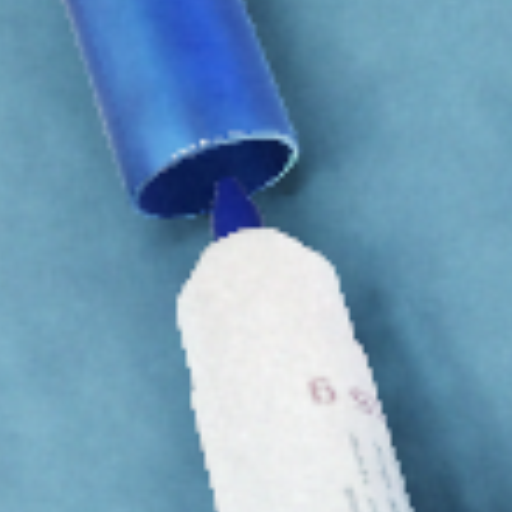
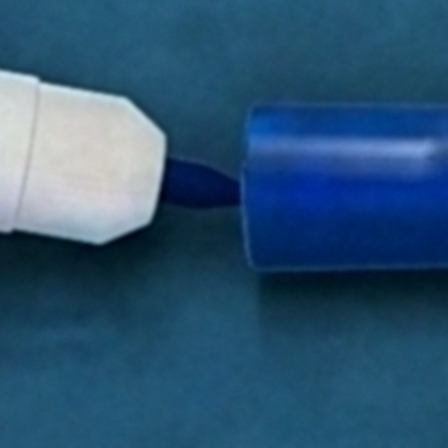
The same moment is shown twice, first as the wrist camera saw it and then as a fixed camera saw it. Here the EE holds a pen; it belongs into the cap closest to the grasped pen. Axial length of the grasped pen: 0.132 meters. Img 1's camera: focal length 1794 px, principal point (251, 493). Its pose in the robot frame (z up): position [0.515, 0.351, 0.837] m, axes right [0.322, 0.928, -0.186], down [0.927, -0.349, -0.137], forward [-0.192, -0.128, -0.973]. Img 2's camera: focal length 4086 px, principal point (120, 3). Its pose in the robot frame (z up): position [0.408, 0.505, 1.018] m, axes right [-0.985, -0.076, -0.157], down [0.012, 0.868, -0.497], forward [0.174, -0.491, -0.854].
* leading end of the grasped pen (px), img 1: (226, 185)
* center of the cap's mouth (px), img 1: (215, 178)
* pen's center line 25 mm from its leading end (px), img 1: (293, 432)
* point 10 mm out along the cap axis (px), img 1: (253, 286)
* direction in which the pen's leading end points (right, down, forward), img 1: [-0.21, -0.85, 0.49]
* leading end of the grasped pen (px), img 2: (243, 194)
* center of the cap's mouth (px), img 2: (253, 186)
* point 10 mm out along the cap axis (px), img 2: (144, 187)
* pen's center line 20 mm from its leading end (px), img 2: (25, 155)
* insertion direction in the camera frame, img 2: [0.98, -0.01, -0.18]
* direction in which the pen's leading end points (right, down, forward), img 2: [0.98, 0.18, 0.09]
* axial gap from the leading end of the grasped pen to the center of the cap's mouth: 0.9 mm
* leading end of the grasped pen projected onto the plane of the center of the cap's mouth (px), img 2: (253, 194)
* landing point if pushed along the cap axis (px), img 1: (223, 175)
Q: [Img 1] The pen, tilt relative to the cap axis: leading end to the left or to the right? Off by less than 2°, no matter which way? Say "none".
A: right
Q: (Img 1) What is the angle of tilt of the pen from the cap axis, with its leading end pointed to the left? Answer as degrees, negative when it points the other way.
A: -4
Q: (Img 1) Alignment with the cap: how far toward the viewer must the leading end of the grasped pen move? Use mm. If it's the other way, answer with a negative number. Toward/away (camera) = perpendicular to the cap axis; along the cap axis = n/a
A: 0.0
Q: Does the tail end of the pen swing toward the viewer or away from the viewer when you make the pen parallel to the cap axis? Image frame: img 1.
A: away
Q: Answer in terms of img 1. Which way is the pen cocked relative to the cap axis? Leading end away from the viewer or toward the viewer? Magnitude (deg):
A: away, 18°
